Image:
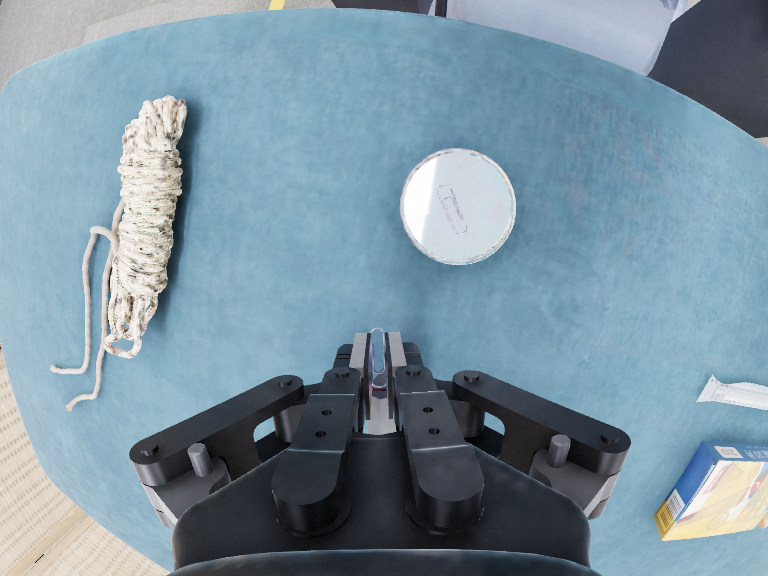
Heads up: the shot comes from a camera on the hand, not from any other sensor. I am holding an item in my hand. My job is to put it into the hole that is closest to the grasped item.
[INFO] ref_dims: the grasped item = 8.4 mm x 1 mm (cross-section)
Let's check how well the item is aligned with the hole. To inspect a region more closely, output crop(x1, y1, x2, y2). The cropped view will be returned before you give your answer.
crop(330, 320, 430, 420)
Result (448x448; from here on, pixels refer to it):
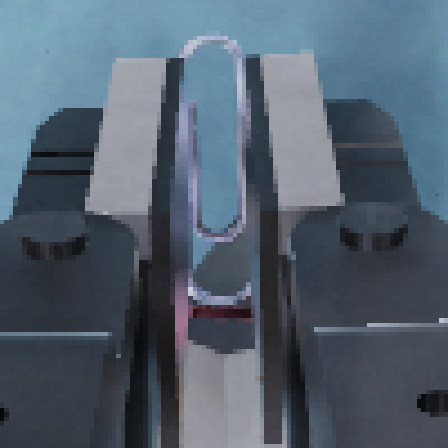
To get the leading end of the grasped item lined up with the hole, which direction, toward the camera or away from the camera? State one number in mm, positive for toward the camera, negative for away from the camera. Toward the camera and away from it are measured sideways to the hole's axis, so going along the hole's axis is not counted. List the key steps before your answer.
Leading end at (223, 305), hole at (239, 313)
Gap along the axis ≈ 1.2 mm
Pushed straight in, it lands at (223, 315)
Its miss has a component of 1.2 px toward the camera
Scale that way ≈ 4.72 px/mm
Offset = 1.2 / 4.72 = 0.3 mm
Answer: -0.3
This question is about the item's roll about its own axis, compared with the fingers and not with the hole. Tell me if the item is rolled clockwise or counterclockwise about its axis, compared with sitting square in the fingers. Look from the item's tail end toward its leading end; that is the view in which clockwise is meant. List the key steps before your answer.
Across its leading end, its midline runs from (192, 309) to (253, 301)
Square in the fingers, that would run from (191, 306) to (254, 304)
So it's rolled about 14° counterclockwise
Answer: counterclockwise
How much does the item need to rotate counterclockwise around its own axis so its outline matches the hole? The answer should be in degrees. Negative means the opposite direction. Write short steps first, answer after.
Across its leading end, its midline runs from (192, 309) to (253, 301)
Matched to the hole, that would run from (191, 304) to (254, 306)
So it's rolled about 26° counterclockwise
Answer: -26
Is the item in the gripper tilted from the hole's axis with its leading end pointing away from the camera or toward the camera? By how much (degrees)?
toward, 8°
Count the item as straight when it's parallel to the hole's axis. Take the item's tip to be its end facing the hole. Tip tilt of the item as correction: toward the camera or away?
As correction, the tip should be tilted 8° away from the camera.
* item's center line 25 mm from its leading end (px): (214, 69)
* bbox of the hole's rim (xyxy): [190, 305, 288, 321]
